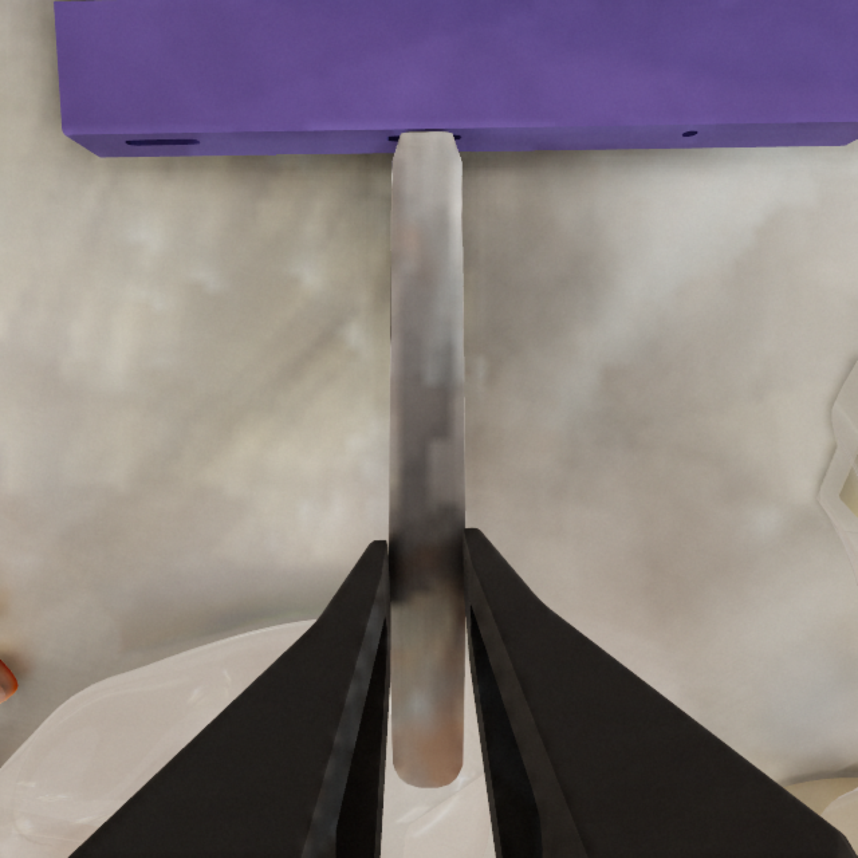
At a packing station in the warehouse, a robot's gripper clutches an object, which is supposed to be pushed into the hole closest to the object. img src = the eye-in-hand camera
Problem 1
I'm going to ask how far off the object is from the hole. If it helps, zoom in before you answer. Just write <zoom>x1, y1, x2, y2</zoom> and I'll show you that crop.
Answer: <zoom>240, 40, 560, 360</zoom>
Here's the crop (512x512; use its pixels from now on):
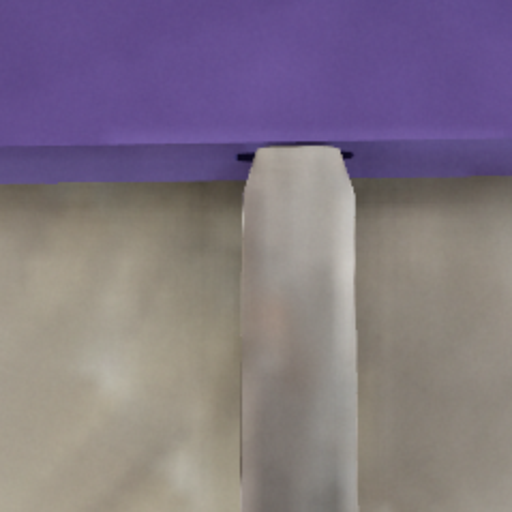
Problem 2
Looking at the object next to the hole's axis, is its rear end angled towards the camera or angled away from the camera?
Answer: Away
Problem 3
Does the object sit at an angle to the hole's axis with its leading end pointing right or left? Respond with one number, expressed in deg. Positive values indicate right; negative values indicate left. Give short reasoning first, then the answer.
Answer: Leading end at (298, 146)
30 mm back along its center line: (298, 456)
If it were straight, that would be at (300, 460)
The difference has a component of 1.6 px left
At about 9.61 px/mm, that's 1.6 / 9.61 = 0.2 mm
Its rear end leans asin(0.2 / 30) = 0° that way
So: 0
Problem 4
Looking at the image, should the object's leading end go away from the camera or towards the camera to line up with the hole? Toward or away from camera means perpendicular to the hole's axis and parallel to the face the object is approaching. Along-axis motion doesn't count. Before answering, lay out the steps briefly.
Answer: Leading end at (298, 146), hole at (293, 156)
Gap along the axis ≈ 0.6 mm
Pushed straight in, it lands at (298, 140)
Its miss has a component of 16.0 px towards the camera
Scale that way ≈ 4.3 px/mm
Offset = 16.0 / 4.3 = 3.7 mm
So: Away
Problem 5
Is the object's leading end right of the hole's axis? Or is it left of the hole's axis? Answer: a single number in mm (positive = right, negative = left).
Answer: 0.5
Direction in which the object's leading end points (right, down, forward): [0.00, -0.94, -0.35]
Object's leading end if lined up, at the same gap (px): (293, 162)
